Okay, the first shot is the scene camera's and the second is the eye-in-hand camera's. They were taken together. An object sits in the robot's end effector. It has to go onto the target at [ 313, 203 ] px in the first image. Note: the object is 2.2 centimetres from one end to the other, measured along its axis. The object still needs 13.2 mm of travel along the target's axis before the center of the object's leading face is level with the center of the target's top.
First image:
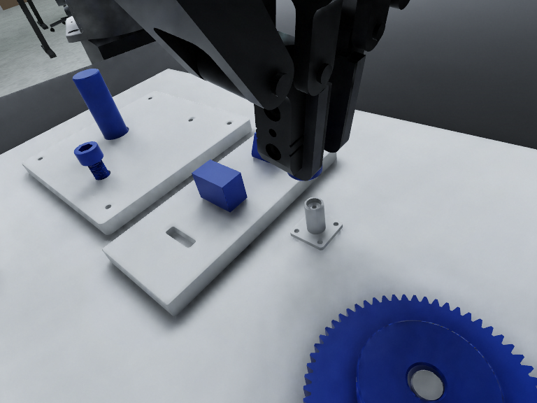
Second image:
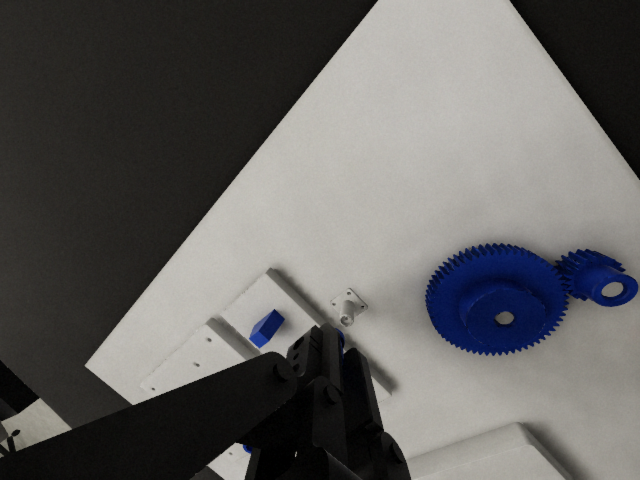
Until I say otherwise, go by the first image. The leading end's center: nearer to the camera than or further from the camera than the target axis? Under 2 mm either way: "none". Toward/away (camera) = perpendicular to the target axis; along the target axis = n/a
further
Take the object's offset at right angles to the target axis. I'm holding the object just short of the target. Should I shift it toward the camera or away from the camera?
I should shift it toward the camera.
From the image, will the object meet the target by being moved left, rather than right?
No
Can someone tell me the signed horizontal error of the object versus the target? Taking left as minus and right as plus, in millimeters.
-2.3 mm
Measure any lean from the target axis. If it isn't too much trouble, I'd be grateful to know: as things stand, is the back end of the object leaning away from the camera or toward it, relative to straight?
Toward
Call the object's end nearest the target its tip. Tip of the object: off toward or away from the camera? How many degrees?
Away, 4°
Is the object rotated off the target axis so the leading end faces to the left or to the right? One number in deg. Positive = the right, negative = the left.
-3
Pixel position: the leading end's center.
[304, 169]
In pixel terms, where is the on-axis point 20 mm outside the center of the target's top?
[309, 164]
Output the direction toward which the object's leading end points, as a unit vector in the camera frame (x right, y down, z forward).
[0.11, 0.68, 0.72]
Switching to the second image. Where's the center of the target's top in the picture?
[346, 321]
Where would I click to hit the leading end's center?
[330, 338]
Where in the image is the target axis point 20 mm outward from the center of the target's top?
[342, 347]
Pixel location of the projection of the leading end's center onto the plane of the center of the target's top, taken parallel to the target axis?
[334, 321]
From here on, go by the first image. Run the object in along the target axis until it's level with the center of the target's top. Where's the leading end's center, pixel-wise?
[307, 193]
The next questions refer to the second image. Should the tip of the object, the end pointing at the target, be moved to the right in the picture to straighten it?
Yes
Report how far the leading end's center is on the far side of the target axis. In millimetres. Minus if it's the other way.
2.4
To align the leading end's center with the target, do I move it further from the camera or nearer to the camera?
nearer
